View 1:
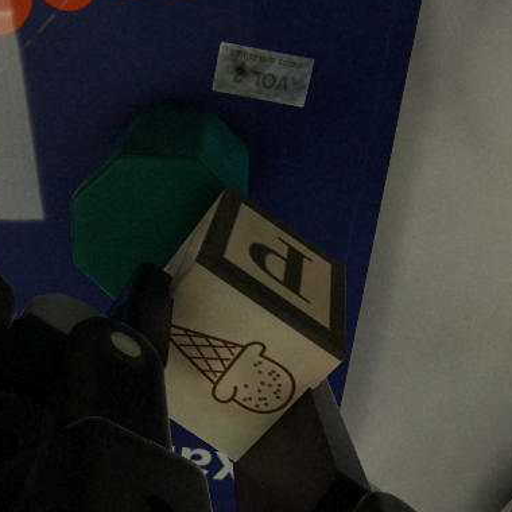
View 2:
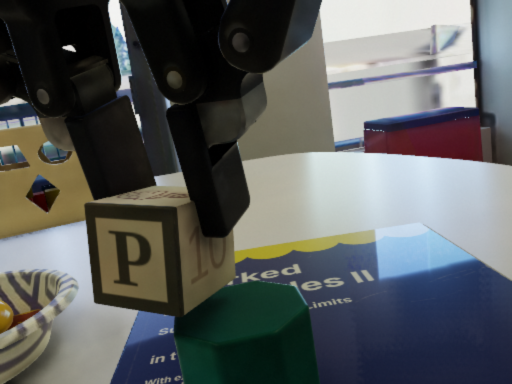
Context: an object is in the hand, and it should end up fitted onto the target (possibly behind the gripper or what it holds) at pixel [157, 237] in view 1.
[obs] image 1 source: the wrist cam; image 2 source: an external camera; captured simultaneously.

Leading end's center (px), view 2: (168, 290)
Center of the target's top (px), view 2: (239, 307)
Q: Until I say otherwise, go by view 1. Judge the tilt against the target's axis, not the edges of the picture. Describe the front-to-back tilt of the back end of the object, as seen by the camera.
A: Leaning away from the camera
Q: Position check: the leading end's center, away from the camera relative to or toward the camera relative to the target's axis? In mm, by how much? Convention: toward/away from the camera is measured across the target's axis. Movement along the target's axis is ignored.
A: Away, 1.2 mm
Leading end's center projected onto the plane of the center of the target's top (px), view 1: (245, 258)
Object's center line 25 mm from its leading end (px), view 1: (224, 353)
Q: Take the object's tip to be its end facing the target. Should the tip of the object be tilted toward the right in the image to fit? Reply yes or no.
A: no
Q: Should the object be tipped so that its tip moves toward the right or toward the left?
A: Its tip should move toward the left.
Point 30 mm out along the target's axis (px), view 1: (132, 315)
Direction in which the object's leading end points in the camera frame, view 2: [0.04, 0.99, 0.16]
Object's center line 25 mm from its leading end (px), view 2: (162, 207)
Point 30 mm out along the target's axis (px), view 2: (222, 209)
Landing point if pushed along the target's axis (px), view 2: (173, 314)
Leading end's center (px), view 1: (244, 277)
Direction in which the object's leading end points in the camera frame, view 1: [0.18, -0.33, 0.93]
